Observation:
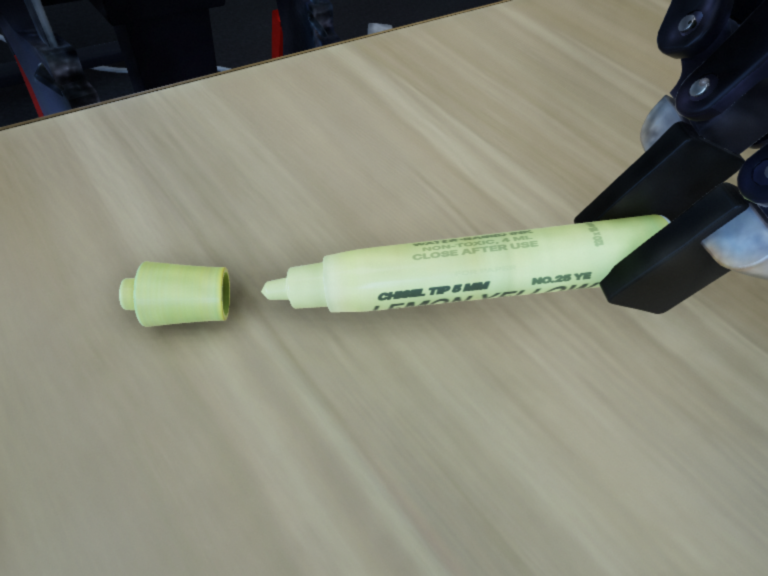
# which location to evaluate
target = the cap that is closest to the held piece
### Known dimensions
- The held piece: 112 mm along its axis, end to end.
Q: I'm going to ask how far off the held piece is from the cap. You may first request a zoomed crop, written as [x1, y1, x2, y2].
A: [170, 180, 380, 390]
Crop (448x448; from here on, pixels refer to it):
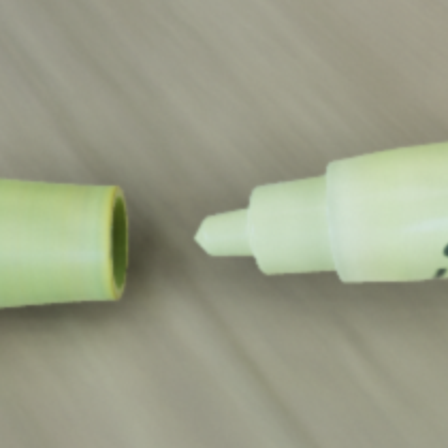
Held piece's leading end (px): (194, 238)
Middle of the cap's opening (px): (119, 242)
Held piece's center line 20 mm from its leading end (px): (343, 221)
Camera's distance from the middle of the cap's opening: 14.5 cm
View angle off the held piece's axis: 73°
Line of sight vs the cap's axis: 81°
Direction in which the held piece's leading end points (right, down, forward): [-0.99, 0.11, 0.03]
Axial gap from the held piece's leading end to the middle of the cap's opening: 11 mm
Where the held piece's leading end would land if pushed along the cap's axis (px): (110, 238)
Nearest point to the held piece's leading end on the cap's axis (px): (198, 242)
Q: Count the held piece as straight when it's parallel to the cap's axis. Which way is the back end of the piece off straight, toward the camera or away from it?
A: Toward the camera, by 12°.
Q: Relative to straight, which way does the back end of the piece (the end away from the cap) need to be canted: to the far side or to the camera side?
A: Far side
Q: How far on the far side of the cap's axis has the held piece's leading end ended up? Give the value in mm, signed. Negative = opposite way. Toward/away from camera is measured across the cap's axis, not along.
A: -7
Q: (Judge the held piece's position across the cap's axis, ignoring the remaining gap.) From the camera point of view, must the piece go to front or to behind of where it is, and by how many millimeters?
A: To behind, 7 mm
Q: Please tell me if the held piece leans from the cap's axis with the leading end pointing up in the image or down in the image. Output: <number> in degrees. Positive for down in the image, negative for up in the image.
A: +6
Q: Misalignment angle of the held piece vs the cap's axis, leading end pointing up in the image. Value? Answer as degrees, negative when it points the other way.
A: -6
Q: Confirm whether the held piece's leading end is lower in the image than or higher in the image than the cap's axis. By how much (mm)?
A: 1 mm higher
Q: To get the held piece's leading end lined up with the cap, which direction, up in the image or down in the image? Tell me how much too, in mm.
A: 1 mm down
